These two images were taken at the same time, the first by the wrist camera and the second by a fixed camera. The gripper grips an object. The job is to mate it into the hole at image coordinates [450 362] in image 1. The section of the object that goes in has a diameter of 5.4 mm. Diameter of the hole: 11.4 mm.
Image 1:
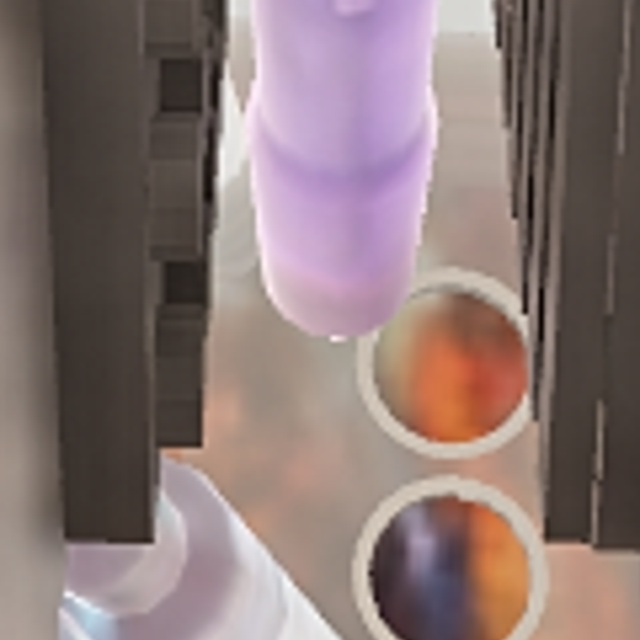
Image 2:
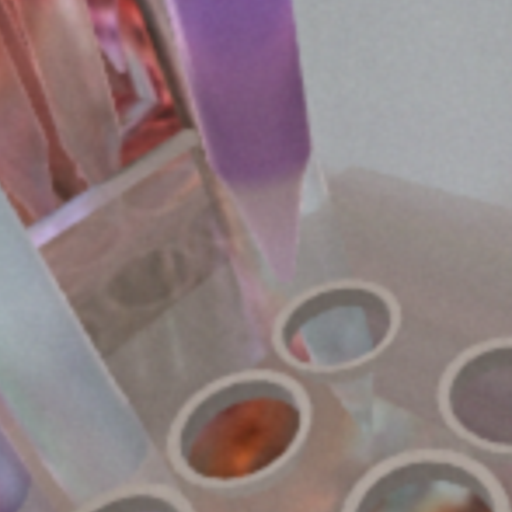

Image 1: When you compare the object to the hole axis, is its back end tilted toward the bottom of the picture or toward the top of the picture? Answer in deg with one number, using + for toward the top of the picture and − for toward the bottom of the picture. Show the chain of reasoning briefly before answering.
Bottom at (336, 331)
50 mm back along its center line: (342, 81)
If it were straight, that would be at (332, 174)
The difference has a component of 94.9 px toward the top of the picture
At about 17.28 px/mm, that's 94.9 / 17.28 = 5.5 mm
Its back end leans asin(5.5 / 50) = 6° that way, so its bottom points toward the bottom of the picture
So: 6
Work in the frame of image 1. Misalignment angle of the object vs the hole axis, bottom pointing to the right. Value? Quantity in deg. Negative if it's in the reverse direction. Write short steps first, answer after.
Bottom at (336, 331)
50 mm back along its center line: (342, 81)
If it were straight, that would be at (332, 174)
The difference has a component of 11.1 px to the right
At about 17.73 px/mm, that's 11.1 / 17.73 = 0.6 mm
Its back end leans asin(0.6 / 50) = 1° that way, so its bottom points to the left
So: -1
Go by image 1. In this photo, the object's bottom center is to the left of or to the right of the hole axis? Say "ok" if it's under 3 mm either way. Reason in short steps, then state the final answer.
Bottom at (336, 331), hole at (450, 362)
Gap along the axis ≈ 0.9 mm
Pushed straight in, it lands at (336, 333)
Its miss has a component of 113.6 px to the left
Scale that way ≈ 13.79 px/mm
Offset = 113.6 / 13.79 = 8.2 mm
So: Left
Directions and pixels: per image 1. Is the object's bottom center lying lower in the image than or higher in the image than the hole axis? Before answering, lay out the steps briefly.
Bottom at (336, 331), hole at (450, 362)
Gap along the axis ≈ 0.9 mm
Pushed straight in, it lands at (336, 333)
Its miss has a component of 29.7 px toward the top of the picture
Scale that way ≈ 13.79 px/mm
Offset = 29.7 / 13.79 = 2.2 mm
So: Higher
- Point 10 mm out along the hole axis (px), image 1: (455, 338)
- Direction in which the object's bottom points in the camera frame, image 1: [0.03, 0.44, 0.90]
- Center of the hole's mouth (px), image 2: (336, 322)
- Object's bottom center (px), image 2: (286, 284)
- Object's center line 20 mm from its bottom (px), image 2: (253, 116)
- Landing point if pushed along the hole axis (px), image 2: (288, 290)
